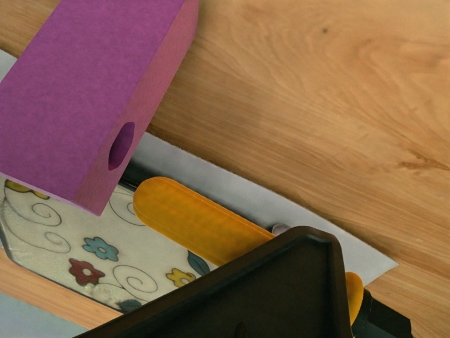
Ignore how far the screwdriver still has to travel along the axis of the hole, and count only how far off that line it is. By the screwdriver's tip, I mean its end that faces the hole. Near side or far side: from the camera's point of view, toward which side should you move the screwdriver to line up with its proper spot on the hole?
Far side
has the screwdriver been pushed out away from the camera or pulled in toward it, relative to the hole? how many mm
pulled in toward the camera, 3.8 mm
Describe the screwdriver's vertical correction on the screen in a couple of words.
Move it up
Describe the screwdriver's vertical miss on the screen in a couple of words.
Too far down
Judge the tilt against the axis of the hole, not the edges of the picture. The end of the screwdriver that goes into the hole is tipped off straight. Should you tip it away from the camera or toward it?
toward
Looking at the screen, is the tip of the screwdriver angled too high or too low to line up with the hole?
Too high
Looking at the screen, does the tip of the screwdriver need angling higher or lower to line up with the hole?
Lower
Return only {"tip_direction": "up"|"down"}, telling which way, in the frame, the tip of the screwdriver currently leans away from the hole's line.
{"tip_direction": "up"}
